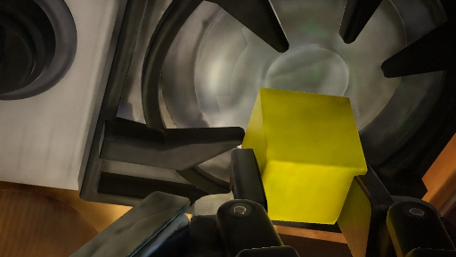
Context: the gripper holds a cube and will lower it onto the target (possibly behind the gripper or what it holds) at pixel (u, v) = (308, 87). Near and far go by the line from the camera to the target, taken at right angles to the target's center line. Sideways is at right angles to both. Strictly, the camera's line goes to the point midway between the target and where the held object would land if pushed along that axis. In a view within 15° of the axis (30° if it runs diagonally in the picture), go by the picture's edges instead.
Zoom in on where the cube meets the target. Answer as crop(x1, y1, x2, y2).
crop(200, 0, 410, 210)
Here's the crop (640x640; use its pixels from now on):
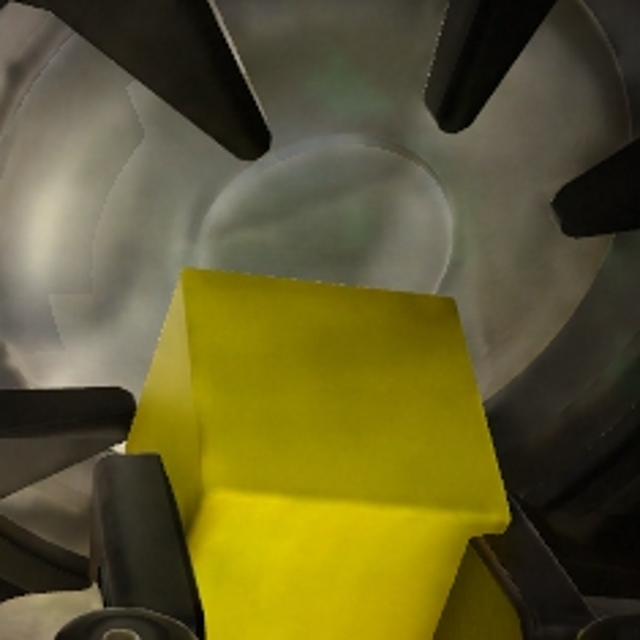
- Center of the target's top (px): (329, 267)
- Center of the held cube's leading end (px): (282, 374)
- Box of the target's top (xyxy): [206, 157, 452, 367]
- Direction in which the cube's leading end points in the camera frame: [-0.03, -0.75, 0.66]
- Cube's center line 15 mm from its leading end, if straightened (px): (318, 464)
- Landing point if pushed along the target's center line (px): (247, 289)

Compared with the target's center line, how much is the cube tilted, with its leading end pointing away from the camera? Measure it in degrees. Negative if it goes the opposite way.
-6

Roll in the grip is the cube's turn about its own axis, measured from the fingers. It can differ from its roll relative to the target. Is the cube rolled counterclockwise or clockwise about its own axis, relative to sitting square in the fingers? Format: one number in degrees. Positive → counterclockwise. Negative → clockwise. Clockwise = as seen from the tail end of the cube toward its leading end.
-7

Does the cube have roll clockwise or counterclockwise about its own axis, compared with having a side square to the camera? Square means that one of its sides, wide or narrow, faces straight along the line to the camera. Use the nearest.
Clockwise

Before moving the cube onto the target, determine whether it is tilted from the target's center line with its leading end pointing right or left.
Right
